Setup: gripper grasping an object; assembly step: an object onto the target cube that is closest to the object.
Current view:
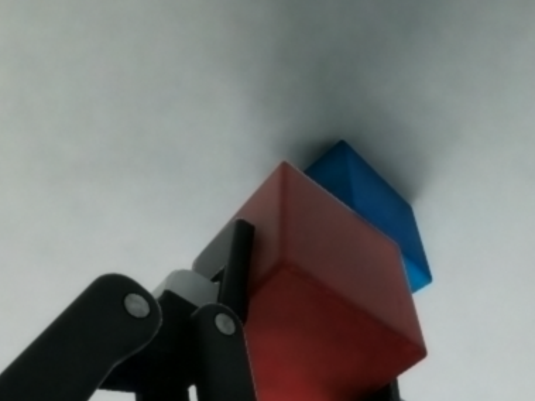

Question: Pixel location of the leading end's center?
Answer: (294, 252)

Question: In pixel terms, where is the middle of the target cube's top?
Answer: (346, 282)

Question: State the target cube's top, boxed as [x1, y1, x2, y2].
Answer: [255, 210, 435, 339]

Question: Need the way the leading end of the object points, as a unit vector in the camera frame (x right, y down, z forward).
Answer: [-0.01, -0.66, 0.75]

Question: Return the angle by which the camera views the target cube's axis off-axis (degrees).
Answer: 45.3 degrees

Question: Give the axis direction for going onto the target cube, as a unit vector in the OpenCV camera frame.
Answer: [-0.02, -0.71, 0.70]

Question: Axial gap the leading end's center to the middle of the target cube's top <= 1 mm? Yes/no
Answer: No

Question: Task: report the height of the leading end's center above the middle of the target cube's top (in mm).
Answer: 14 mm

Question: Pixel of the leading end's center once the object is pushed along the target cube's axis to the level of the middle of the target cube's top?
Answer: (294, 226)

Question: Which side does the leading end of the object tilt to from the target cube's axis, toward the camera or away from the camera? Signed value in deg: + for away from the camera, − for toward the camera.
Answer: 4.6

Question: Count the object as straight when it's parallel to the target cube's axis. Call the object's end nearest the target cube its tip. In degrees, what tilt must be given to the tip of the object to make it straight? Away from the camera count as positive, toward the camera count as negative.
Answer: -4.6°

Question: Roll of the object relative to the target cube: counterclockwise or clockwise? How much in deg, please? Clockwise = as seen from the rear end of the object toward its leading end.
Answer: Counterclockwise, 5.9 degrees

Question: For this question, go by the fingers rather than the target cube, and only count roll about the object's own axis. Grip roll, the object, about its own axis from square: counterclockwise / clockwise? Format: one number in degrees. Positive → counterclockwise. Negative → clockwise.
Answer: 2.3

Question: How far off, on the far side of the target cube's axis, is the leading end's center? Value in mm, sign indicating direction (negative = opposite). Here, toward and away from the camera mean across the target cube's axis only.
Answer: -30

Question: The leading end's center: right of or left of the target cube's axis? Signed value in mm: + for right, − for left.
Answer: -17
